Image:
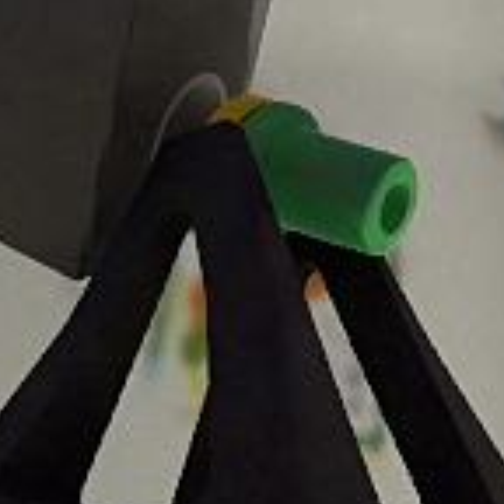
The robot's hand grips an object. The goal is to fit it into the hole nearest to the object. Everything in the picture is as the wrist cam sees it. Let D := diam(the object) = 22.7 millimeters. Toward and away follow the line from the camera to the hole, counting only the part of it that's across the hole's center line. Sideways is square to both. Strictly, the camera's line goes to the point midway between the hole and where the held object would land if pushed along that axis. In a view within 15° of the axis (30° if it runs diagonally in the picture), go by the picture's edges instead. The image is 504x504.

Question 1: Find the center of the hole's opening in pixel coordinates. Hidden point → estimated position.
[190, 142]
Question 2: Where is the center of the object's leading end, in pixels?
[235, 158]
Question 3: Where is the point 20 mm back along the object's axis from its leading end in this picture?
[332, 189]
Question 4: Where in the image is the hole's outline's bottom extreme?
[168, 203]
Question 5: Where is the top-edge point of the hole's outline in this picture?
[212, 82]
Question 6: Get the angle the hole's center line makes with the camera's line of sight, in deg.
65
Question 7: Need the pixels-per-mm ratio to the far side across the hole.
2.4
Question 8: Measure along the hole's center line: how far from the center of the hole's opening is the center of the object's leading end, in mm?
12 mm
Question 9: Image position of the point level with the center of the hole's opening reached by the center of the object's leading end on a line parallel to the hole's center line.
[176, 137]
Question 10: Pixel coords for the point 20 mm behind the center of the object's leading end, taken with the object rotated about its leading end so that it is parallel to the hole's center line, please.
[344, 196]
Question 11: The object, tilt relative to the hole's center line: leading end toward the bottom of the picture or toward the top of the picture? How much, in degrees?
1° down
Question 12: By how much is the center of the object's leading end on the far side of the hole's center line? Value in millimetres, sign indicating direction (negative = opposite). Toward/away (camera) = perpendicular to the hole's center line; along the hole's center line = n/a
-6
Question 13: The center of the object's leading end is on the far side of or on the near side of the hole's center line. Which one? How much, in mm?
6 mm to the near side
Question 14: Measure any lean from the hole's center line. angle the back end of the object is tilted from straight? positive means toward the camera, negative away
+16°
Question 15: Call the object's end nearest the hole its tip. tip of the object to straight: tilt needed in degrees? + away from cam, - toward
-16°
